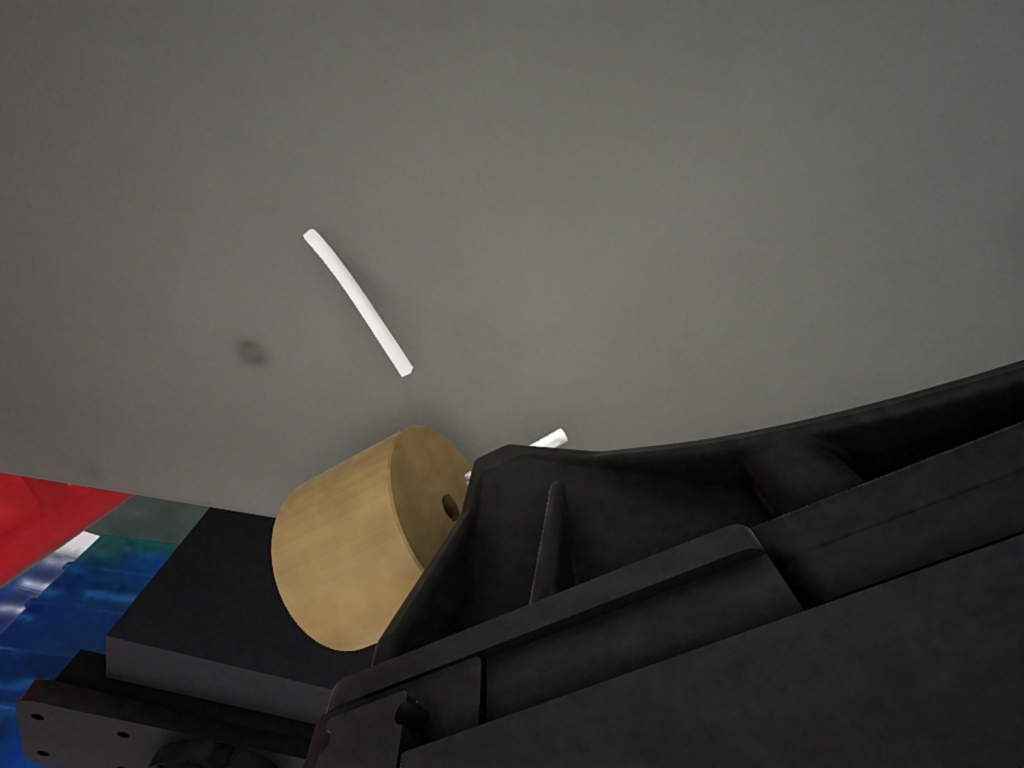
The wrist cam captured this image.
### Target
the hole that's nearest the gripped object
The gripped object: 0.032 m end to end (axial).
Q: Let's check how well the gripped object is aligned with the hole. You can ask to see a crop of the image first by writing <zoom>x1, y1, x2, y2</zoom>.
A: <zoom>390, 450, 490, 550</zoom>
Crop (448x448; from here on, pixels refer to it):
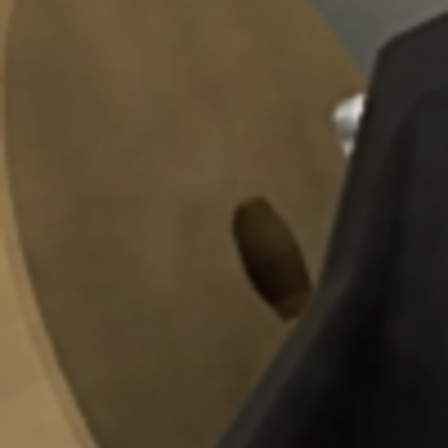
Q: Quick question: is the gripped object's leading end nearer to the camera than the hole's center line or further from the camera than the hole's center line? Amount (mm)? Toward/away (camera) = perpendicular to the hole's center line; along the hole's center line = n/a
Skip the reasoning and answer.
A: further, 2 mm
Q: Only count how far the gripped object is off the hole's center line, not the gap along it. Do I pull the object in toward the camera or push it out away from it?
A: Pull it in toward the camera, 2 mm.
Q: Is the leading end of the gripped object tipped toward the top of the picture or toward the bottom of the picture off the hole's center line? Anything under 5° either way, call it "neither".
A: neither
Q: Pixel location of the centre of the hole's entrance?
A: x=272, y=257
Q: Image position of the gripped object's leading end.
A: x=346, y=134
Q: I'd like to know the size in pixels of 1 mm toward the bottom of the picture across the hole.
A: 15.7
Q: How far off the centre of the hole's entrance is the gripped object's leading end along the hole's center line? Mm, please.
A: 7 mm
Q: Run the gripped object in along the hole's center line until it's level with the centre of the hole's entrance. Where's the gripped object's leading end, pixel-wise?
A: x=253, y=179
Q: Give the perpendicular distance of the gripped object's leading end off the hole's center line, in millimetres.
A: 5 mm
